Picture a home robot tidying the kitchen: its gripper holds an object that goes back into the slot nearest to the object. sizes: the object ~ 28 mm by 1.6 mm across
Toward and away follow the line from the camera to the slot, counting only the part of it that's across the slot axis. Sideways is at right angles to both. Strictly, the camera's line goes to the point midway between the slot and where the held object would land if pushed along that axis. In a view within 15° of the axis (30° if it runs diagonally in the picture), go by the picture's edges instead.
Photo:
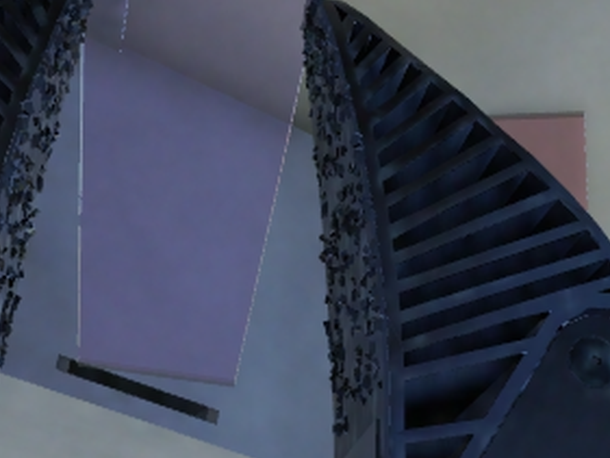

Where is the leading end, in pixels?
[156, 372]

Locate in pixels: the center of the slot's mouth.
[139, 390]

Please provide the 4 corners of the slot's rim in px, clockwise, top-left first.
[70, 359], [208, 407], [206, 420], [67, 372]

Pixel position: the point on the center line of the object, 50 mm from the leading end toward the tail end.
[175, 204]

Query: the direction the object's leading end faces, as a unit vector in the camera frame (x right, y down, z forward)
[-0.13, 0.58, 0.81]

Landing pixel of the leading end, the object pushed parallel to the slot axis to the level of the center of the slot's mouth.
[128, 390]

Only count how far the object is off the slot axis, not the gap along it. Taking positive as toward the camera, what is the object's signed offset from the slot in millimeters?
+2 mm

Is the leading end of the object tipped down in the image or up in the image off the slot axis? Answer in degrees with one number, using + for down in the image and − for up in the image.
22

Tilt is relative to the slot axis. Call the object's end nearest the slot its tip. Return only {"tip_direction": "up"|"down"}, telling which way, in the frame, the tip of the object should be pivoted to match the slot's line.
{"tip_direction": "up"}

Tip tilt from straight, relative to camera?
13° away from the camera.

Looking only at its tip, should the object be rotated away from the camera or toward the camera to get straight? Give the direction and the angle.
Toward the camera, 13°
